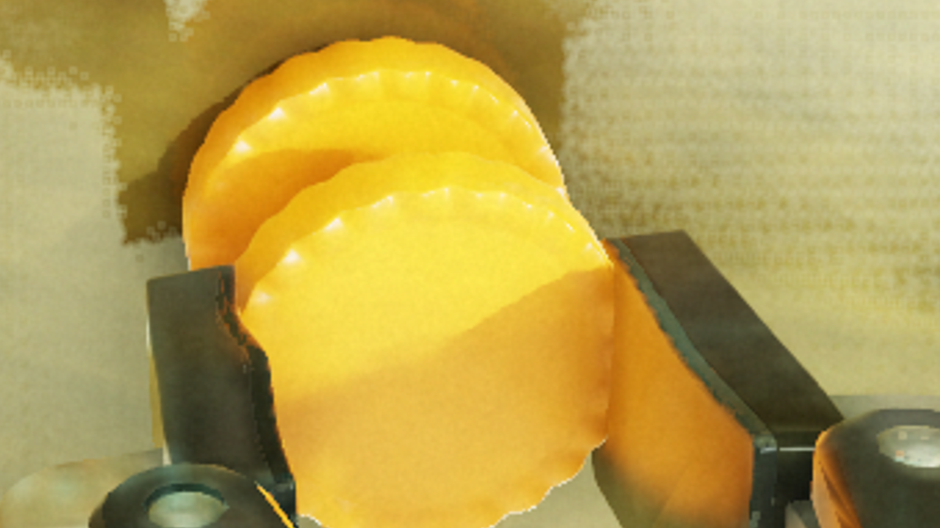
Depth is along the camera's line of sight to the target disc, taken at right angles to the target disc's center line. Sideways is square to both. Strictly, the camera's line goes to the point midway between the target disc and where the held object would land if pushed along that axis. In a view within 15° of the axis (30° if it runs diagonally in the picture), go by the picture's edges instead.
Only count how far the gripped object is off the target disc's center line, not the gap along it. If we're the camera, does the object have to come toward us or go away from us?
toward us

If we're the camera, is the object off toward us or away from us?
away from us

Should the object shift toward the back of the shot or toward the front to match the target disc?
Toward the front
